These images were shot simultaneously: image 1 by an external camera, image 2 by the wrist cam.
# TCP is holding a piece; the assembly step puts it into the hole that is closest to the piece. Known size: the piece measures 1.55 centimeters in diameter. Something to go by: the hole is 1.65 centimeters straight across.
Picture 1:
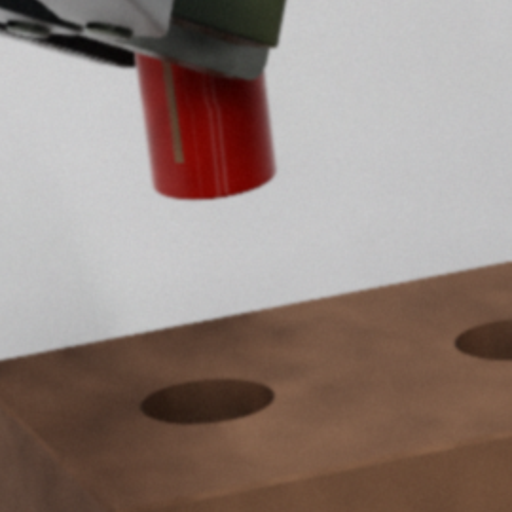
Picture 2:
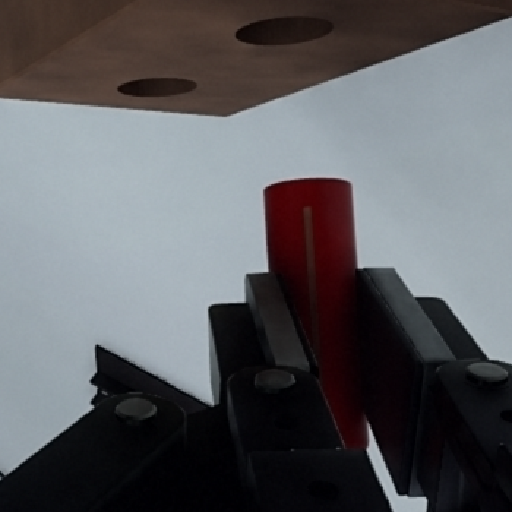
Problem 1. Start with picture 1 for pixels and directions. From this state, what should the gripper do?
Tilt the piece's rear end 2 degrees right and 3 degrees to the far side, pivoting on its leading end. Move the piece 4 mm left and 10 mm to the near side. Then guide it straight in.
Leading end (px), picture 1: (214, 179)
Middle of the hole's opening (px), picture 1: (206, 401)
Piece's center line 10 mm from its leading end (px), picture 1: (204, 103)
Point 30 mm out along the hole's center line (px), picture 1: (184, 167)
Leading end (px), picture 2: (307, 186)
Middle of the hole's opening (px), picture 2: (283, 31)
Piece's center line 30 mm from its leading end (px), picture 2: (318, 358)
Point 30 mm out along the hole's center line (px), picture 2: (294, 207)
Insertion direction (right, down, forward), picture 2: [-0.04, -0.99, 0.11]
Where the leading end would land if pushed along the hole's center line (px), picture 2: (298, 47)
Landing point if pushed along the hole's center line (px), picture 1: (232, 372)
